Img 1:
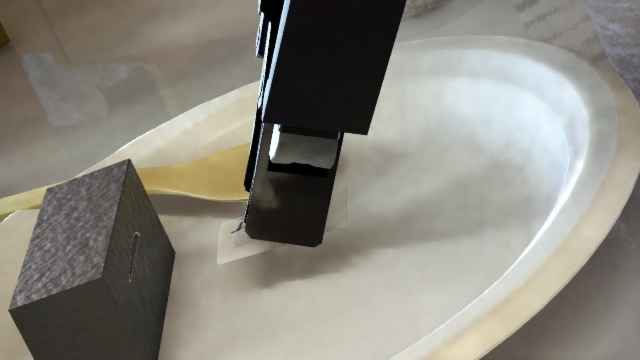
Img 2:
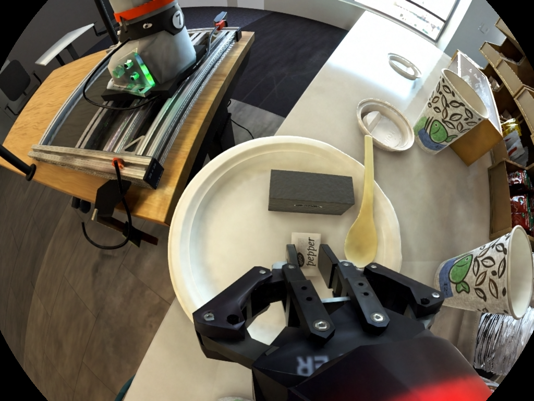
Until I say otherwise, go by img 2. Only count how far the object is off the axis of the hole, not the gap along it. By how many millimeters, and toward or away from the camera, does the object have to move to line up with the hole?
6 mm toward the camera.
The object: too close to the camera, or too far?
Too far
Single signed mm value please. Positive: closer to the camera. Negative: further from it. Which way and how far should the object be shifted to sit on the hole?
6
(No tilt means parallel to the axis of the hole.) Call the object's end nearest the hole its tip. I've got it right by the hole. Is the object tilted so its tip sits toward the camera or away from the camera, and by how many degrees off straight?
Tip toward the camera, 3°
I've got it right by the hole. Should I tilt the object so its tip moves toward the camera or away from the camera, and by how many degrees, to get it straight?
Tip away from the camera, 3°
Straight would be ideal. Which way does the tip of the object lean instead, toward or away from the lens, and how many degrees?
Toward the lens, 3°
